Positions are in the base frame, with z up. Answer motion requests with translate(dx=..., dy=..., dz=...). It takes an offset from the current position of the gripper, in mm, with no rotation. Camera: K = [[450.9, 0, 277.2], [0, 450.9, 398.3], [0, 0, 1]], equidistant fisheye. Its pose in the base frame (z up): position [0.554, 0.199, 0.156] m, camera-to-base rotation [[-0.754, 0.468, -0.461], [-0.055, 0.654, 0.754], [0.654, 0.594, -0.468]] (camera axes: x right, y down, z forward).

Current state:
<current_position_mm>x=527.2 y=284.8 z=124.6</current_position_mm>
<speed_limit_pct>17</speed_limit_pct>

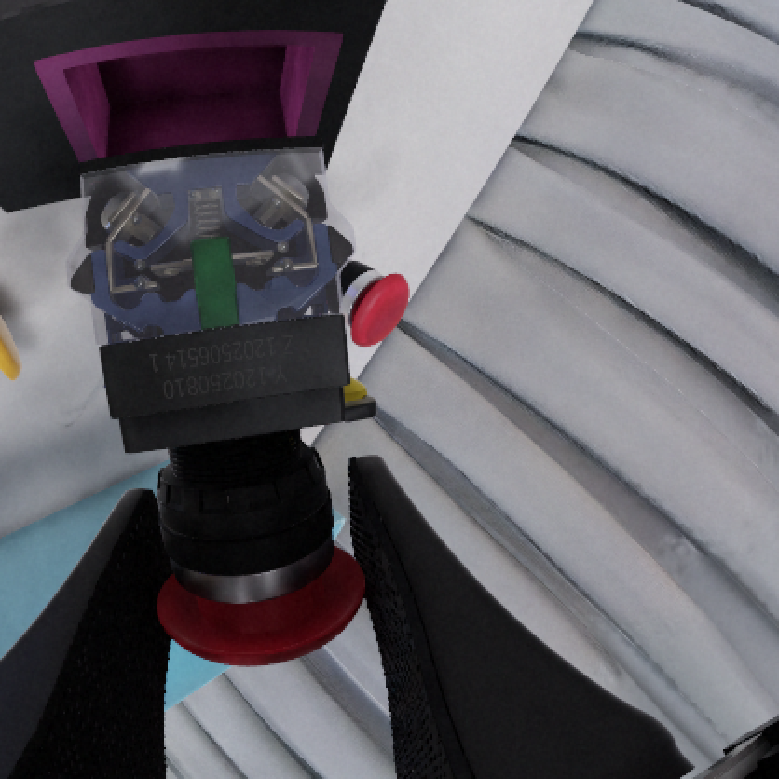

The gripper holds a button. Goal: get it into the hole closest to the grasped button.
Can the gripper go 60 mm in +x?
translate(dx=60.0, dy=0.0, dz=0.0)

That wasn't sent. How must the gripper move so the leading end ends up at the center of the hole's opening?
translate(dx=-5.9, dy=-7.9, dz=-11.6)
